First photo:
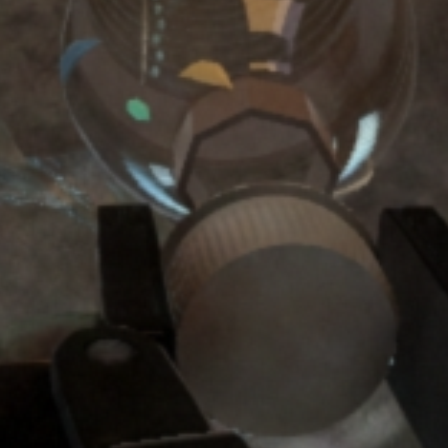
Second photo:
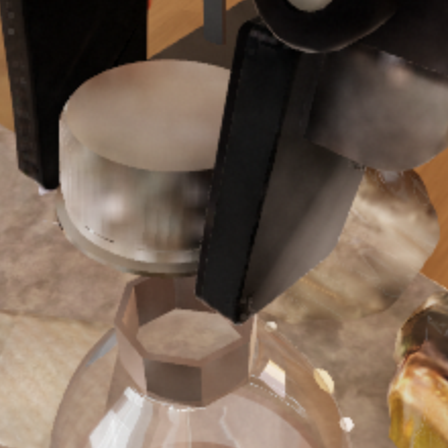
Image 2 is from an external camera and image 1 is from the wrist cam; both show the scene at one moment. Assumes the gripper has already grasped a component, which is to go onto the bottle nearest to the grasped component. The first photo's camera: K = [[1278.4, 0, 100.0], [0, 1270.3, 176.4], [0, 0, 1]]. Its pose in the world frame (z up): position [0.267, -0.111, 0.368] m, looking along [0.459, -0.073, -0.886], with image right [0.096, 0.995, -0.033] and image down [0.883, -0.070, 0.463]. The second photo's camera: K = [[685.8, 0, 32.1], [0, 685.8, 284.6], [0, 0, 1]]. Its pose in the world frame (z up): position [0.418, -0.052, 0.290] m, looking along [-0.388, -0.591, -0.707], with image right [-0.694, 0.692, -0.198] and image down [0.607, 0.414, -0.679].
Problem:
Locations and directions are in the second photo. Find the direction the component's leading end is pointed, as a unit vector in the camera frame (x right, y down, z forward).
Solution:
[0.06, 0.70, 0.71]

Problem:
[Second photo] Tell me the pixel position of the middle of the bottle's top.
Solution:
x=184, y=310

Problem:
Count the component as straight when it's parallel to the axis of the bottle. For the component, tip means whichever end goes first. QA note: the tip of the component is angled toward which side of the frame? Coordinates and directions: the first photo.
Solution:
Left

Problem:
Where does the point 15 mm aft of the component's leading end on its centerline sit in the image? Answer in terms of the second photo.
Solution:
x=169, y=114

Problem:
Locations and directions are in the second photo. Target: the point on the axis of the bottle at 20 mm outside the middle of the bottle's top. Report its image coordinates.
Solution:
x=179, y=223

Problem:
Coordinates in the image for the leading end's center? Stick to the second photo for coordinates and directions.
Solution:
x=161, y=205

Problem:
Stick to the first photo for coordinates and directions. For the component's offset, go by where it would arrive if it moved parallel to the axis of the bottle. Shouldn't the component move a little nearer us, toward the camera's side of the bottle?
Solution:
Yes

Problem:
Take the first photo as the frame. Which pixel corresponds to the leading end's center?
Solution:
x=265, y=287

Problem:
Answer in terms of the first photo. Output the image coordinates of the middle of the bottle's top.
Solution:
x=257, y=181

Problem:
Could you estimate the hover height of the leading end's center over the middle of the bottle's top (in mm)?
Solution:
25.1 mm

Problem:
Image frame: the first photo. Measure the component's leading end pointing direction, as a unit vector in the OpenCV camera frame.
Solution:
[-0.04, -0.36, 0.93]

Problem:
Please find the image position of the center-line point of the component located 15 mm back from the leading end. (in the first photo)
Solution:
x=285, y=341

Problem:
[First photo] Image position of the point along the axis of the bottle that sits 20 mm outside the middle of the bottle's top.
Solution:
x=269, y=250

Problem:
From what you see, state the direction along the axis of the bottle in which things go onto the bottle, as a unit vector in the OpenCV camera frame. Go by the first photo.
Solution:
[0.03, -0.46, 0.89]

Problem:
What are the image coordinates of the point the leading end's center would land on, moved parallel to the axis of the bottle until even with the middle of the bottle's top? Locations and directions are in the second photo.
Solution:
x=170, y=317

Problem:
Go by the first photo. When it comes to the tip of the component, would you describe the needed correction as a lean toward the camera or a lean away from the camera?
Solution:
Toward

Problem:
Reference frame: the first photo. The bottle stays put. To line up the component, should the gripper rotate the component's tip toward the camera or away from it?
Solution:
Rotate the tip 6° toward the camera.

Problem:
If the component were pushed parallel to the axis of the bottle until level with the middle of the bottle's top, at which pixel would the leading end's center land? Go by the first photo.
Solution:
x=251, y=197

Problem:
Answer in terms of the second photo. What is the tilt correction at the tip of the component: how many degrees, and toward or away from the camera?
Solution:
2° away from the camera

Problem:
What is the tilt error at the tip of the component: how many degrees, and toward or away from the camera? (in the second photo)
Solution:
2° toward the camera

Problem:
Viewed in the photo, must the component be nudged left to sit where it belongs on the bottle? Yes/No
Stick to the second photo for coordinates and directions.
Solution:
No
